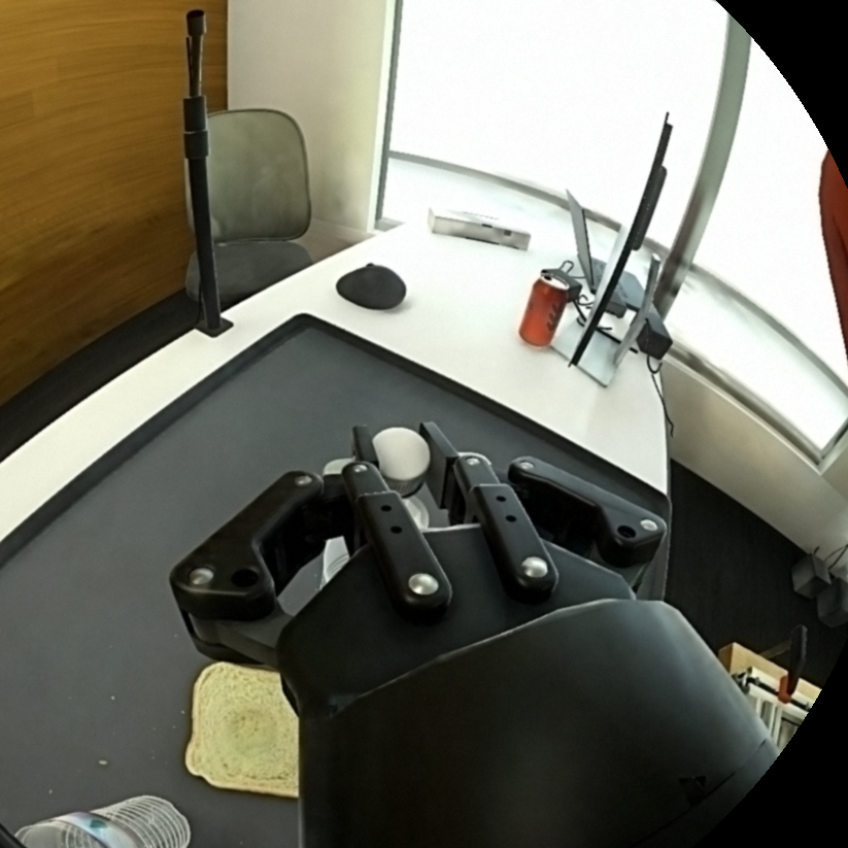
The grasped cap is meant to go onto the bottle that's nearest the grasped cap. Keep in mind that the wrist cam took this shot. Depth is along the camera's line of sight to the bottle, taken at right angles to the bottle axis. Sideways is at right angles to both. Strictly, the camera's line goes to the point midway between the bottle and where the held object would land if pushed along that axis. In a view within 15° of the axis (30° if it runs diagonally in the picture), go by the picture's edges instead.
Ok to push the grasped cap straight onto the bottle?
No. Swing the grasped cap's upper end 7.8° away from the camera, pivoting on its bottom. Shift the grasped cap 8 mm right and 13 mm towards the camera. Then push it straight on.
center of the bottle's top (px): (398, 516)
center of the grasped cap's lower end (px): (394, 471)
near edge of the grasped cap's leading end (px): (384, 498)
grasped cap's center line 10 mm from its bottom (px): (398, 460)
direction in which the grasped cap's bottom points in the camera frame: [0.01, 0.60, 0.80]
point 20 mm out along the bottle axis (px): (408, 492)
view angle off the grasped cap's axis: 29.9°

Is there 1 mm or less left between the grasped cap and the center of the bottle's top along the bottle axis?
no
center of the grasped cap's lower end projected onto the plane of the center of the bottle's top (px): (389, 488)
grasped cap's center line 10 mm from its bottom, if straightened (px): (398, 457)
